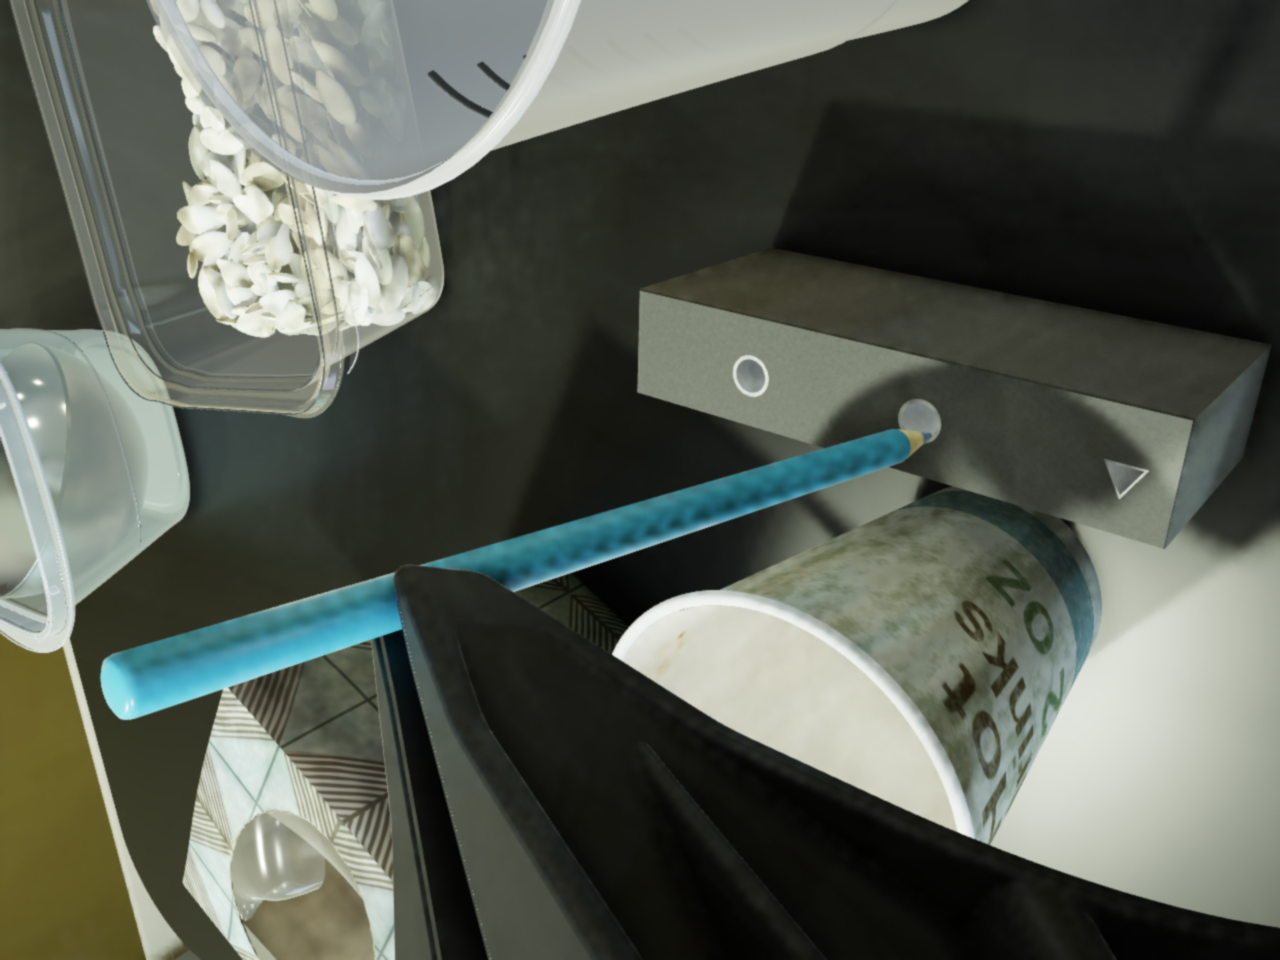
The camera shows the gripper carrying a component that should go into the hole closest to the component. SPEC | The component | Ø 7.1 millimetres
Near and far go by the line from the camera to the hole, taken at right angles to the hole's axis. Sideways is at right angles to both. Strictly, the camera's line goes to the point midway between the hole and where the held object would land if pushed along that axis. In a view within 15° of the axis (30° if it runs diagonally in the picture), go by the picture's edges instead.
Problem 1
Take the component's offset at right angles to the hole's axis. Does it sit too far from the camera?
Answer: No.
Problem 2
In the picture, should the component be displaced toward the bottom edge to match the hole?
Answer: No
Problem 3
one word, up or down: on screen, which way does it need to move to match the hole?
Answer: up
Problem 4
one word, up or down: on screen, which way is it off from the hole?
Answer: down
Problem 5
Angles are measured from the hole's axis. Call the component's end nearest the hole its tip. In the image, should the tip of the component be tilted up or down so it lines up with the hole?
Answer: up
